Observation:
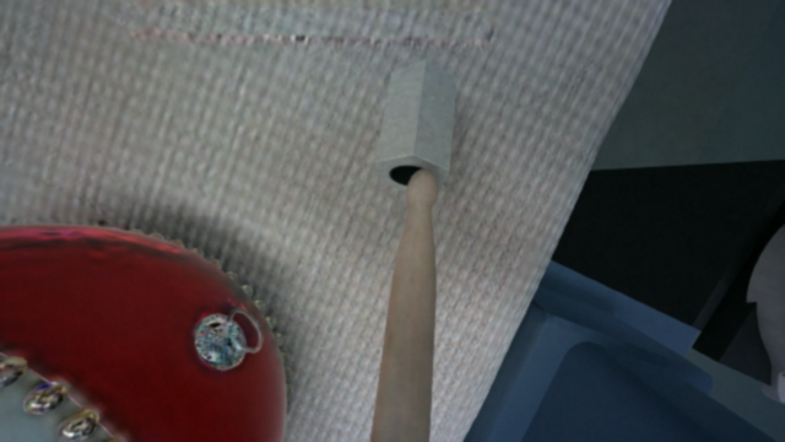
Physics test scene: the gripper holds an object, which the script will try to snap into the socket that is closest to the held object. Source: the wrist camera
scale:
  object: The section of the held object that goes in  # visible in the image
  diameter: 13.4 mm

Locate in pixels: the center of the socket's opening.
(411, 176)

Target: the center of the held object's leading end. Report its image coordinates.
(424, 172)

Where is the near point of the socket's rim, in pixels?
(412, 166)

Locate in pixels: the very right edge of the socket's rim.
(432, 179)

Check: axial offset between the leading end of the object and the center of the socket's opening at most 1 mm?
yes

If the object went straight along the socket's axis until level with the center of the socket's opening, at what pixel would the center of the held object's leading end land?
(424, 171)

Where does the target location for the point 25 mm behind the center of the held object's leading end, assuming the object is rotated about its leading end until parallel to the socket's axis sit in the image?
(418, 225)

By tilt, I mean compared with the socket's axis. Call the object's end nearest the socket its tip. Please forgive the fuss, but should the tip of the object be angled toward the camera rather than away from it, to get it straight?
Yes

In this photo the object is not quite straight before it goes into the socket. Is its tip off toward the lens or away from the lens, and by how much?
Away from the lens, 13°

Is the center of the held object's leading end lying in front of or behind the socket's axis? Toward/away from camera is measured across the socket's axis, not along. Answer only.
in front

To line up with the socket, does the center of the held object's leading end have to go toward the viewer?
no

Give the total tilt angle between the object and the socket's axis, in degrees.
13
